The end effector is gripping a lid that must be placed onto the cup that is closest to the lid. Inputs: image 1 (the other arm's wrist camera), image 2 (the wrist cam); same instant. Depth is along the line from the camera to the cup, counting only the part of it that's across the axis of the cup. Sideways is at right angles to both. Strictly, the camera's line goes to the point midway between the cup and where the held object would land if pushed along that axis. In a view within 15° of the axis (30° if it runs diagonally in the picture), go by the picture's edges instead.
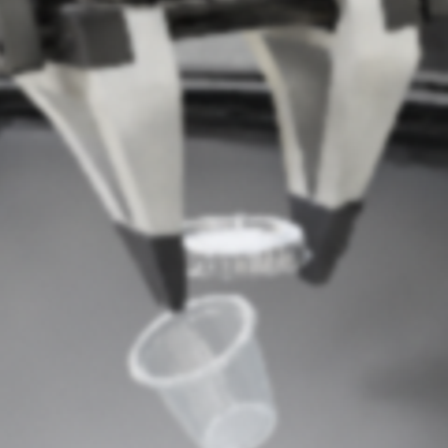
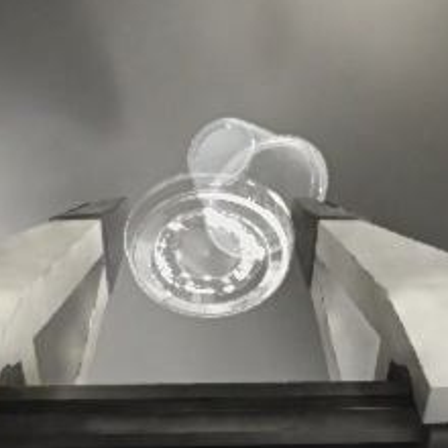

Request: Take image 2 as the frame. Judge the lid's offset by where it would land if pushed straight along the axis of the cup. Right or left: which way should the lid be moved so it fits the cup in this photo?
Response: right

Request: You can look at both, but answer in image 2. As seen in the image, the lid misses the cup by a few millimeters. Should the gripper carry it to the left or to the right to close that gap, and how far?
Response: To the right, 21.3 mm

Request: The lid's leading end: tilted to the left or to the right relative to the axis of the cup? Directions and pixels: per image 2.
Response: right

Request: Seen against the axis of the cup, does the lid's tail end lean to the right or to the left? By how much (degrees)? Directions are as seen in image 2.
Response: 21° left

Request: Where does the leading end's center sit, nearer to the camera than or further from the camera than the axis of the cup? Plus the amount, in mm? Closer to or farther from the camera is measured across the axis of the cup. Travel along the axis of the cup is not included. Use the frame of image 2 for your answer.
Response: 14.6 mm nearer

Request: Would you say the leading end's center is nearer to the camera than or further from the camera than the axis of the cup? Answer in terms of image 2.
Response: nearer
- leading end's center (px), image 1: (234, 256)
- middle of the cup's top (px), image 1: (190, 337)
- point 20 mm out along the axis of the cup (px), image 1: (160, 281)
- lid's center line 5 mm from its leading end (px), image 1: (232, 240)
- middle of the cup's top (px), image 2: (270, 201)
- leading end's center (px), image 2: (210, 242)
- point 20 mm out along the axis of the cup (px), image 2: (304, 235)
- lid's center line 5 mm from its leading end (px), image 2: (210, 253)
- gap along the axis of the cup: 11.9 mm
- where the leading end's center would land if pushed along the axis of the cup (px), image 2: (193, 220)
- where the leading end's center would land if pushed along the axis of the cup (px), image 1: (251, 289)

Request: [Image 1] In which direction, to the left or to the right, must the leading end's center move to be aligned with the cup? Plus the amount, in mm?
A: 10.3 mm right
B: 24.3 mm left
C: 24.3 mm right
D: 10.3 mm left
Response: B

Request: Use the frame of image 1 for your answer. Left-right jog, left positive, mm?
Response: 24.3 mm
